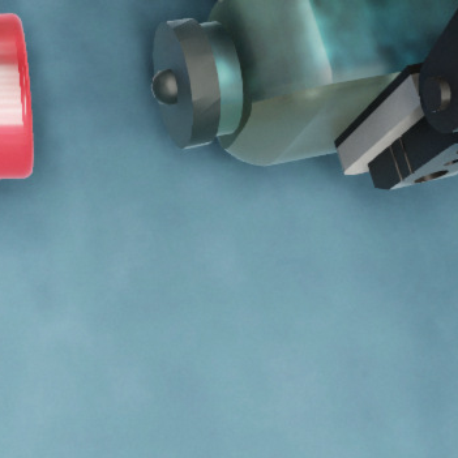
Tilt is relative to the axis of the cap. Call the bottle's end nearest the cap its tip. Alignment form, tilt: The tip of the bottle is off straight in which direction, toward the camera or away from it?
The tip is off straight by 2.0° toward the camera.

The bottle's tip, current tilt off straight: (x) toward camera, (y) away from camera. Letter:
x

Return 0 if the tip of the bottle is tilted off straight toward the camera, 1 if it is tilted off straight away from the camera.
0

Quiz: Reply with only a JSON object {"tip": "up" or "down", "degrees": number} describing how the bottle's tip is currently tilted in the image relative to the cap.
{"tip": "down", "degrees": 6.3}

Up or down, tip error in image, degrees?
Down 6.3°
